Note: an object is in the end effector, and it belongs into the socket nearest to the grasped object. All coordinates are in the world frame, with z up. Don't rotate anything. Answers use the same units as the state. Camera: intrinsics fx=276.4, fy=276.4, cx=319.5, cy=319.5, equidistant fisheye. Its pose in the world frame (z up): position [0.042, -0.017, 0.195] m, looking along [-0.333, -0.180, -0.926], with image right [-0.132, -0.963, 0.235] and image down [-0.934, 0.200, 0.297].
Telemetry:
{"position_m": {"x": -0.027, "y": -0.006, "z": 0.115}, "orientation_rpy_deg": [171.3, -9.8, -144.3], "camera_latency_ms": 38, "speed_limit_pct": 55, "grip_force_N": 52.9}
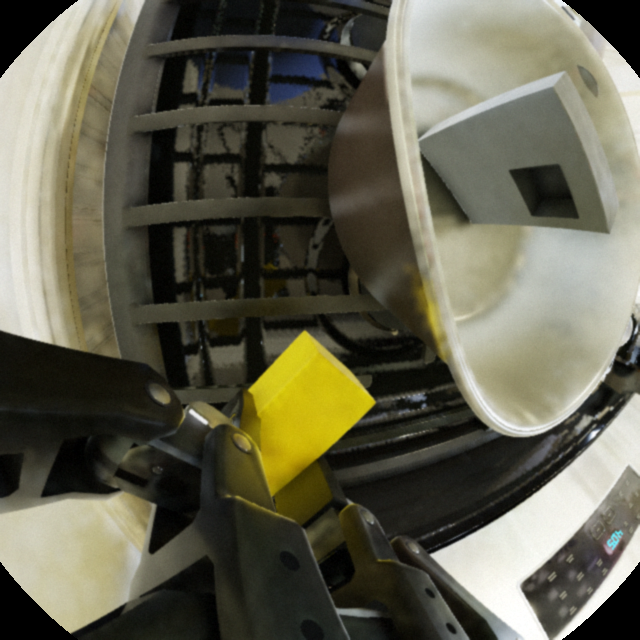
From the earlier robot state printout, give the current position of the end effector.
{"x": -0.027, "y": -0.006, "z": 0.115}
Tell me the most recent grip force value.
52.9 N
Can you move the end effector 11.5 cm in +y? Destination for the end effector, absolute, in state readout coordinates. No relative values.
{"x": -0.027, "y": 0.109, "z": 0.115}
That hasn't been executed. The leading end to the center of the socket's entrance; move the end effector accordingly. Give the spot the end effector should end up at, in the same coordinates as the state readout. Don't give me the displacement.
{"x": 0.029, "y": -0.105, "z": 0.125}
